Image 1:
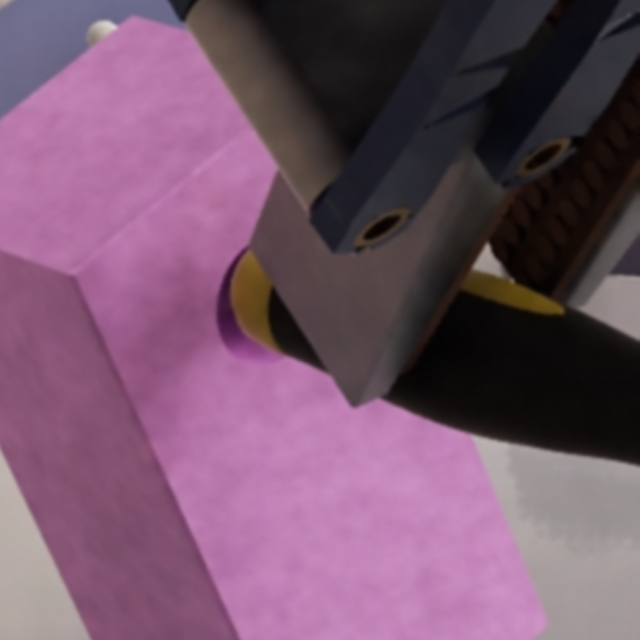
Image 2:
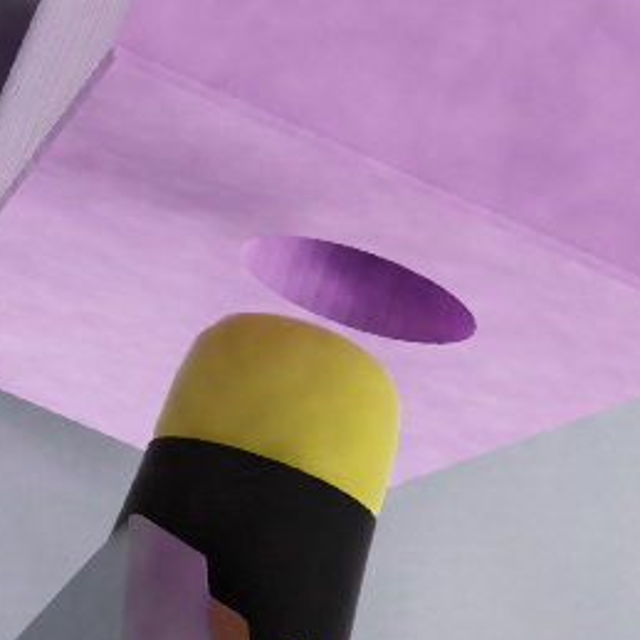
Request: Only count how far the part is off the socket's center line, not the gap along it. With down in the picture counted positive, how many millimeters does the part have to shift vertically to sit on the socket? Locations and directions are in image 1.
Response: 2 mm
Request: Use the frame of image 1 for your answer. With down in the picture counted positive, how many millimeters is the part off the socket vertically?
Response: -2 mm
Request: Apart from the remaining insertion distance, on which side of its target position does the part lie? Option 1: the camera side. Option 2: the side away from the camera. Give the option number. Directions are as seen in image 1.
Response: 1
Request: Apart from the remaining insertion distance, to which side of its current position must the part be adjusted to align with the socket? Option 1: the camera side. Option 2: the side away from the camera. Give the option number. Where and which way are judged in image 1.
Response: 2
